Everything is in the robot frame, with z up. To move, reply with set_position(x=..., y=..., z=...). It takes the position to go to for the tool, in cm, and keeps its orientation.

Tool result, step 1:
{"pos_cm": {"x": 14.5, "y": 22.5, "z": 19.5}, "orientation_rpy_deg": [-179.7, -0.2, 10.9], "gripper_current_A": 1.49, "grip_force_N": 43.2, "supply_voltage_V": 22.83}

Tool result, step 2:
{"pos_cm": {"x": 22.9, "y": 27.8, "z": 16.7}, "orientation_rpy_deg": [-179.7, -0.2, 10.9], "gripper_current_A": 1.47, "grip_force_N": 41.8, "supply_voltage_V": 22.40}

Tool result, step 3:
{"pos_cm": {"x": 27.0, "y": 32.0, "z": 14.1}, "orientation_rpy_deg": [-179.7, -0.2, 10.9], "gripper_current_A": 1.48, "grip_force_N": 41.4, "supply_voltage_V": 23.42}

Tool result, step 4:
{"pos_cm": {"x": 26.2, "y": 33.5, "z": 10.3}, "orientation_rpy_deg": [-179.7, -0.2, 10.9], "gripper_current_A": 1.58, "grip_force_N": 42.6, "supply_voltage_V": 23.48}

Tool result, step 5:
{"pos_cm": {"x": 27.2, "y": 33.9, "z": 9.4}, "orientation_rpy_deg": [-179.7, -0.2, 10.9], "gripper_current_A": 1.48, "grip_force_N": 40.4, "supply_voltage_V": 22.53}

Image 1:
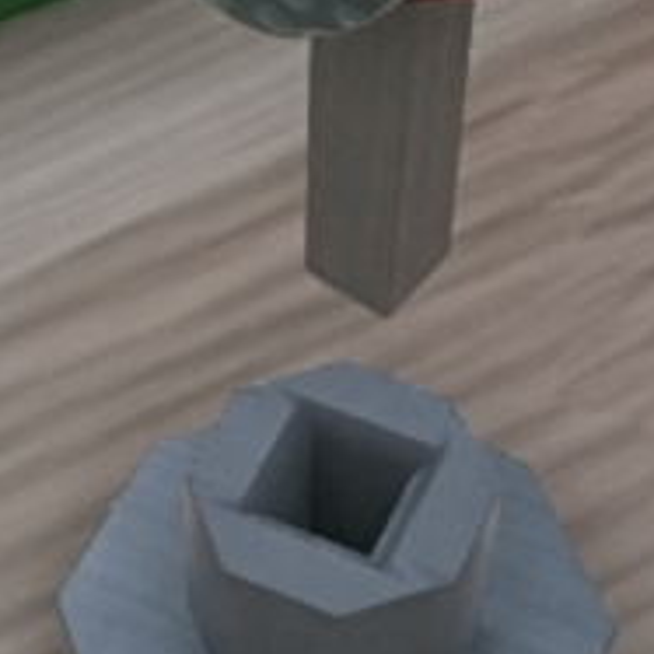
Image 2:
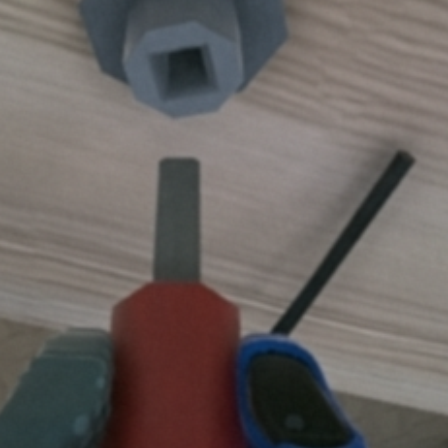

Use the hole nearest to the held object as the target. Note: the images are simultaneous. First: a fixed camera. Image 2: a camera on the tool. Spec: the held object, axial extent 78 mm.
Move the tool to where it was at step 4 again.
set_position(x=26.2, y=33.5, z=10.3)
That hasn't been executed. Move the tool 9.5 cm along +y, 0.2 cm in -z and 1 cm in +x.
set_position(x=28.2, y=43.4, z=9.2)
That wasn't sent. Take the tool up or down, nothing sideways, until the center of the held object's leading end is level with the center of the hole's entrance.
set_position(x=27.2, y=33.9, z=6.7)
